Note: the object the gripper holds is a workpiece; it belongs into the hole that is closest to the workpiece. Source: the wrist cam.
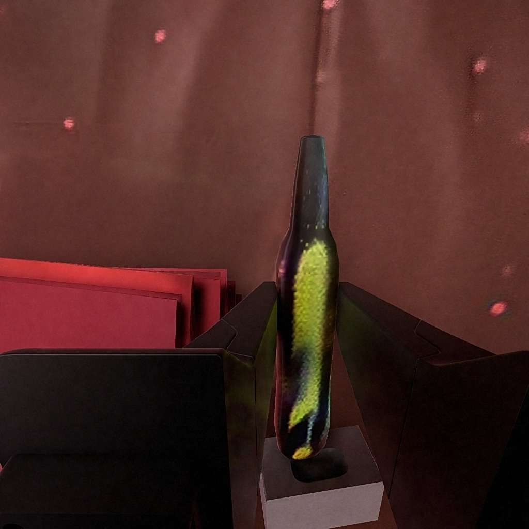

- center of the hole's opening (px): (319, 464)
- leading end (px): (300, 454)
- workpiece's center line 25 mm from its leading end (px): (302, 401)
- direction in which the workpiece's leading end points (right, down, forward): [0.01, 0.93, 0.36]
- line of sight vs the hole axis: 36 degrees
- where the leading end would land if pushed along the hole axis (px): (300, 461)
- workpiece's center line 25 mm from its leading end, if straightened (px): (302, 404)
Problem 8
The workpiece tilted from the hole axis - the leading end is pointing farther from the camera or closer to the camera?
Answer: closer
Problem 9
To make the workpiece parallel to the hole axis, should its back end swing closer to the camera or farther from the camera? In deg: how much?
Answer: 4 degrees closer
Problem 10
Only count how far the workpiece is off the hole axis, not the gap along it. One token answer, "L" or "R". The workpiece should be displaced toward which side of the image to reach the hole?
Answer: R
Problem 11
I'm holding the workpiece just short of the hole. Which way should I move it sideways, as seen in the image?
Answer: Right.
